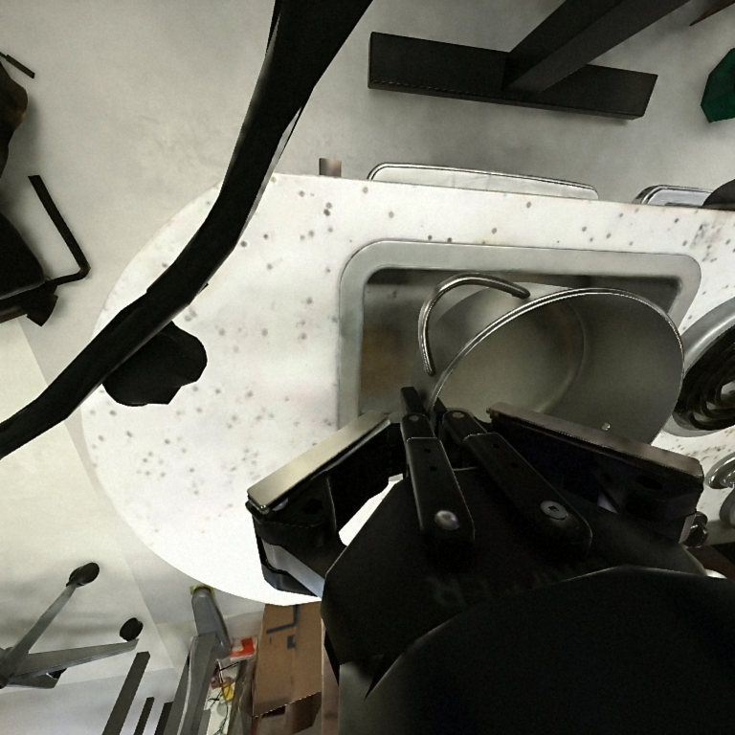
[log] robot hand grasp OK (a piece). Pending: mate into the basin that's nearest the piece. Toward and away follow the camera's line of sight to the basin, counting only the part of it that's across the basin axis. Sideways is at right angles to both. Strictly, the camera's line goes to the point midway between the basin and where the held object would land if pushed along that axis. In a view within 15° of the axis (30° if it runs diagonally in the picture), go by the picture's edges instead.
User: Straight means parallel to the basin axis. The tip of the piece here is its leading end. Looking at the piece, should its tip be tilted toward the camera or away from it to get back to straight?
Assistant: toward
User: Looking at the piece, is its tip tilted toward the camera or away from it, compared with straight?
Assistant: away
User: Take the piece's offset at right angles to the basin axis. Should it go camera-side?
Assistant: No.
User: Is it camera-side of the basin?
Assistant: Yes.
